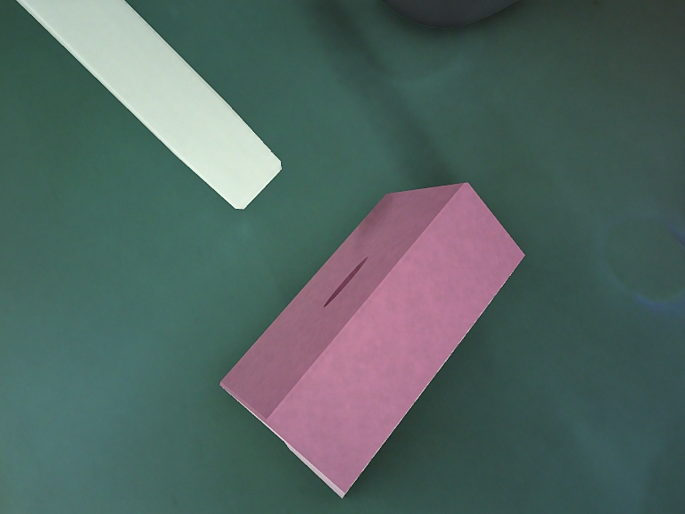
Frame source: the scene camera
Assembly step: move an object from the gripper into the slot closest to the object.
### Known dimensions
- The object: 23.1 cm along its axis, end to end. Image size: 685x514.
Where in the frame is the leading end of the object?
x=262, y=189
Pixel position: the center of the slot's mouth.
x=346, y=281
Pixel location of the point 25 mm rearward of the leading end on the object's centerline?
x=186, y=113
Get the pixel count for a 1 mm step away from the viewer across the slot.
1.4
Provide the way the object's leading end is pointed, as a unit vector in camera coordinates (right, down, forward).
[0.69, 0.68, 0.24]
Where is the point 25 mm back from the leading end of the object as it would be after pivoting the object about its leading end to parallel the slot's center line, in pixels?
x=189, y=110
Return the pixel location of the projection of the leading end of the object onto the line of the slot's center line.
x=259, y=190
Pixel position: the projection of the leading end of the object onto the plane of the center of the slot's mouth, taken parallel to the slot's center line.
x=349, y=281
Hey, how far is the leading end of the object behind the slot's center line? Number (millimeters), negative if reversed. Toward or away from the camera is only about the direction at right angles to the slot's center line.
-1.4
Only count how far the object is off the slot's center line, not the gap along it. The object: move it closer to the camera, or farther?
Farther
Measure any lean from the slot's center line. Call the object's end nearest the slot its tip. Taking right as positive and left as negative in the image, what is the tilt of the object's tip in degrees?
2.3°
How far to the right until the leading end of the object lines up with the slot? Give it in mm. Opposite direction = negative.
-0.8
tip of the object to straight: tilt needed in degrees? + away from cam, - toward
+5.0°
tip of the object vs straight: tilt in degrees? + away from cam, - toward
-5.0°
